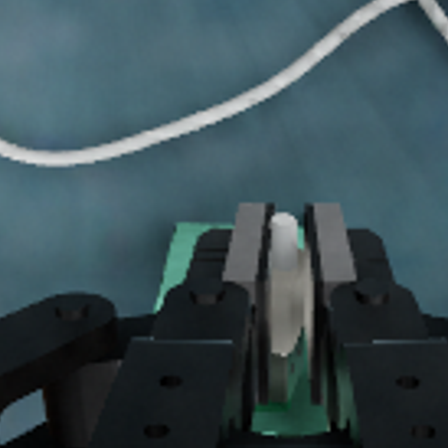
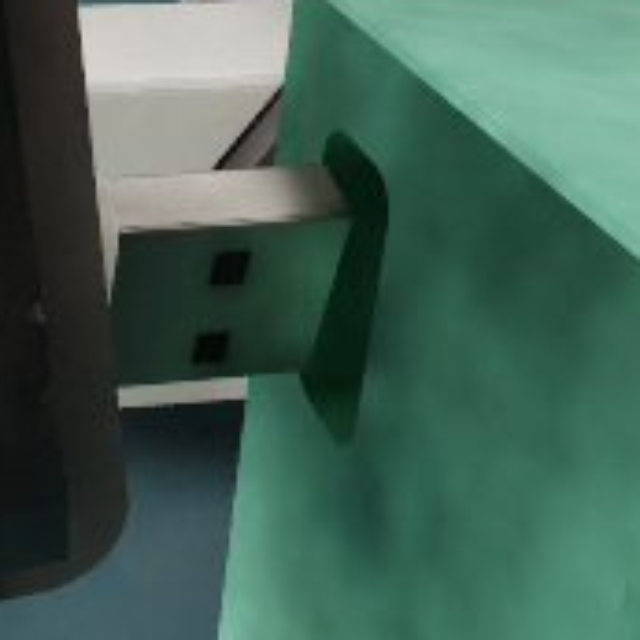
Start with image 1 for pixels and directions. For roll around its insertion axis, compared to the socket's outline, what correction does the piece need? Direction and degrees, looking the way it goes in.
Counterclockwise 15°

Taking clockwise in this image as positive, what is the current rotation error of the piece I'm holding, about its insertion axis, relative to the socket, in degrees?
+15°

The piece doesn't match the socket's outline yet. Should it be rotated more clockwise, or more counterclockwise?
It should be rotated more counterclockwise.

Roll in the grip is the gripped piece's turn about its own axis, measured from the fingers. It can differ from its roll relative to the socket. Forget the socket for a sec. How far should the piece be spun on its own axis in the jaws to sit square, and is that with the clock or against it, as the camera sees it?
16 degrees against the clock

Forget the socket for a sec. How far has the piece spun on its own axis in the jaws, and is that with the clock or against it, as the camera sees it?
16 degrees with the clock

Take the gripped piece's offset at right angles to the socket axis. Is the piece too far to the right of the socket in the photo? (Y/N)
Y

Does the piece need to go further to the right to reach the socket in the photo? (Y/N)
N
